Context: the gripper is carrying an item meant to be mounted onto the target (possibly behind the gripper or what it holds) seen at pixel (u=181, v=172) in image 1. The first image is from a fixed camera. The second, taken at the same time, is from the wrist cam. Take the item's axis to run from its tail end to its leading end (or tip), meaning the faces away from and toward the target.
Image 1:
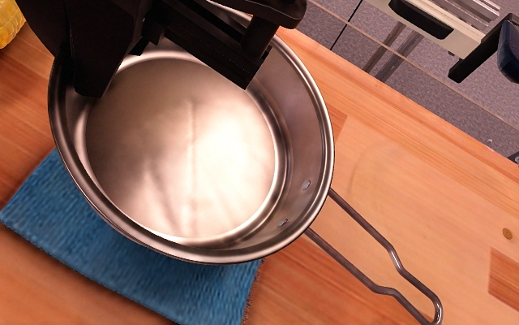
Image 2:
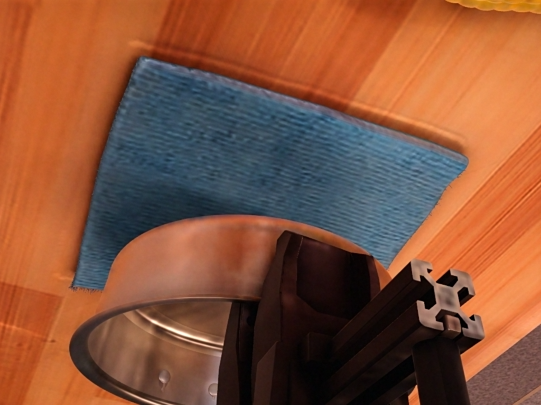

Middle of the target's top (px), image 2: [253, 229]
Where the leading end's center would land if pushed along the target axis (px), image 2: [253, 231]
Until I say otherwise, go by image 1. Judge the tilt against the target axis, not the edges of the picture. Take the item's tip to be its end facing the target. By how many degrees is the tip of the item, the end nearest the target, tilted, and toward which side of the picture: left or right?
12° to the left
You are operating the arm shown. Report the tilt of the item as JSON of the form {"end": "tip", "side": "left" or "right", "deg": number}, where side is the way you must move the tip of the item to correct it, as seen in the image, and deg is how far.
{"end": "tip", "side": "right", "deg": 12}
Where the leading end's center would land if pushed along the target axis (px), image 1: [183, 172]
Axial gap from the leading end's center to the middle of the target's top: 27 mm
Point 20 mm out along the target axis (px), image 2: [254, 271]
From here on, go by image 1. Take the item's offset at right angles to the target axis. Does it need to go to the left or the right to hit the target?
left
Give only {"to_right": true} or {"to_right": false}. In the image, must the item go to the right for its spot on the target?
{"to_right": false}
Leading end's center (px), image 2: [254, 290]
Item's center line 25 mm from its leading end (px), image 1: [213, 114]
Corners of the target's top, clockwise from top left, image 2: [121, 48], [474, 160], [336, 341], [69, 287]
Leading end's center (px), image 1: [191, 142]
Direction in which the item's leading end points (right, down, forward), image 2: [0.07, -0.79, 0.60]
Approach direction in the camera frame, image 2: [-0.03, -0.66, 0.75]
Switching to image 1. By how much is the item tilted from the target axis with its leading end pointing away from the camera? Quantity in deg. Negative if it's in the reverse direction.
5
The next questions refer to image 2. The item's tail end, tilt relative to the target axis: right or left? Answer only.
Left
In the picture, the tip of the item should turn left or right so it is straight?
left
